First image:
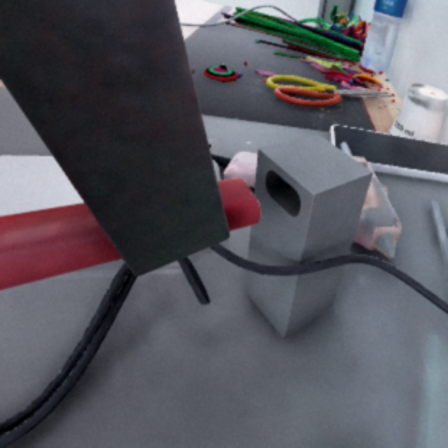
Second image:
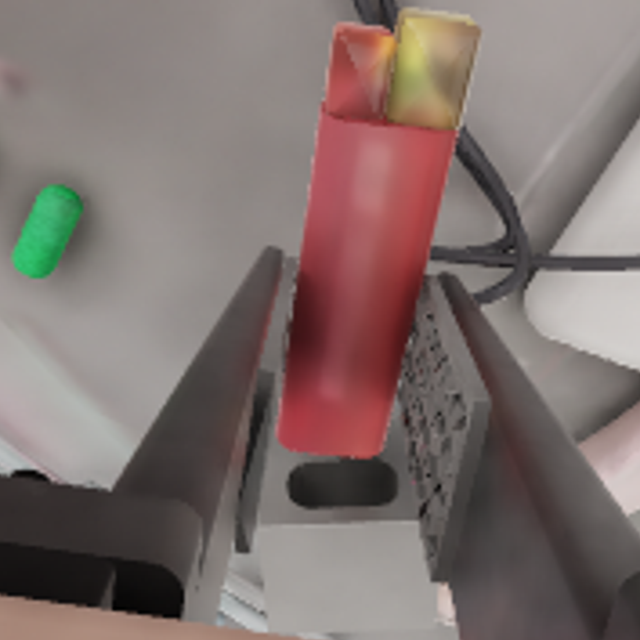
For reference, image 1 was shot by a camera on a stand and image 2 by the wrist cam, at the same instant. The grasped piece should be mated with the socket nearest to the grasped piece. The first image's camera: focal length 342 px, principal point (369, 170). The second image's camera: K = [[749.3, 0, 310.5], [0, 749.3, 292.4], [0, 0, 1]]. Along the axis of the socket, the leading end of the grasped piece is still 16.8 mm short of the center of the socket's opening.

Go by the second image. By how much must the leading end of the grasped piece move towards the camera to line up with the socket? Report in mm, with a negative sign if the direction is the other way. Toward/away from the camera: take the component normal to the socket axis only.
-4.9
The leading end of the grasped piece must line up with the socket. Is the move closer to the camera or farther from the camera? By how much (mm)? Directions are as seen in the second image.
farther, 4.9 mm
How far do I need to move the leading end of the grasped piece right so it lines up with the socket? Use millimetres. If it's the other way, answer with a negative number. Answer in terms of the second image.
2.5
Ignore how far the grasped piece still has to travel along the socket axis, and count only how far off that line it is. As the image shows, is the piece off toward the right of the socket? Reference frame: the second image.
No
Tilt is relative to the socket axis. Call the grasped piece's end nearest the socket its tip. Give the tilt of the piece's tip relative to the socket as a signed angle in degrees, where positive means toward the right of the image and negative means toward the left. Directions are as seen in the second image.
-9.1°
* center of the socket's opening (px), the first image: (282, 193)
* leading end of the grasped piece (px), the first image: (249, 199)
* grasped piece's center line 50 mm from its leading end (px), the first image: (71, 236)
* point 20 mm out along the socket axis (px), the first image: (237, 208)
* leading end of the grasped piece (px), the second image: (329, 439)
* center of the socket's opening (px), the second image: (342, 483)
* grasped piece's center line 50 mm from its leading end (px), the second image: (372, 206)
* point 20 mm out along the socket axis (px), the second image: (341, 410)
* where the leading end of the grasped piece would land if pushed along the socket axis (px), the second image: (331, 500)
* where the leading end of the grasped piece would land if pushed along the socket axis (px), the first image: (287, 187)
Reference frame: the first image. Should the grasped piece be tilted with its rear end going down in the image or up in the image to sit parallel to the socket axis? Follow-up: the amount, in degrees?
down, 6.6 deg
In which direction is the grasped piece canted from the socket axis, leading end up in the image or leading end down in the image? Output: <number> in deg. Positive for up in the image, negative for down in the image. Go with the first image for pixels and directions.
-6.6
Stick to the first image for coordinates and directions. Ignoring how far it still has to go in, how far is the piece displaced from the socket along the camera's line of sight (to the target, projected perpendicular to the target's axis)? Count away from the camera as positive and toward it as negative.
-5.2 mm
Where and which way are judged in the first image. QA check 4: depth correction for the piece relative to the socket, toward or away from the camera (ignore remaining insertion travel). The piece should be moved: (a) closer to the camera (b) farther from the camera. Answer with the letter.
b
